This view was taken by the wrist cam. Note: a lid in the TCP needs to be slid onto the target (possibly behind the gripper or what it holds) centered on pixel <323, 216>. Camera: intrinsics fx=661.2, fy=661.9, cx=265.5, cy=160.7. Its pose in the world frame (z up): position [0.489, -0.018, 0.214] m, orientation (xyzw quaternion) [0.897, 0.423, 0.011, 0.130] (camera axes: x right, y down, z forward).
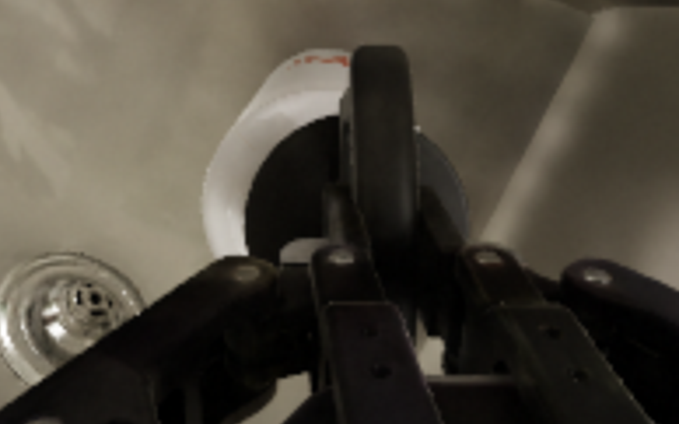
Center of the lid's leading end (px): [347, 221]
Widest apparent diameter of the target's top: 236 px
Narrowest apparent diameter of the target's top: 223 px
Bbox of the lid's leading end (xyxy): [243, 117, 451, 326]
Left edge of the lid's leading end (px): [242, 224]
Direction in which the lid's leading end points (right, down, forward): [-0.02, 0.05, 1.00]
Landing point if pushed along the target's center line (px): [346, 202]
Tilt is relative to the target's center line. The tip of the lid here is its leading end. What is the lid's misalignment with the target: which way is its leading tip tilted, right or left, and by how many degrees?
Left, 6.8 degrees
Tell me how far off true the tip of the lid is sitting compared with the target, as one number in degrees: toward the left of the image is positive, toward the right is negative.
6.8°
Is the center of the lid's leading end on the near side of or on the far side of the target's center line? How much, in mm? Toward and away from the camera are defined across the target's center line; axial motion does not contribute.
Near side, 4.8 mm
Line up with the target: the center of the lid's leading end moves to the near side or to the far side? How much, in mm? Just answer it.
Far side, 4.8 mm
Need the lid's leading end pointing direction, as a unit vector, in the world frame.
[0.16, -0.27, -0.95]
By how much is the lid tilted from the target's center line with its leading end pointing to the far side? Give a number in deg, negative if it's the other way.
16.7
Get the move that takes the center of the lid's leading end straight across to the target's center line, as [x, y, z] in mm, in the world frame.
[-1.2, -9.6, 0.0]
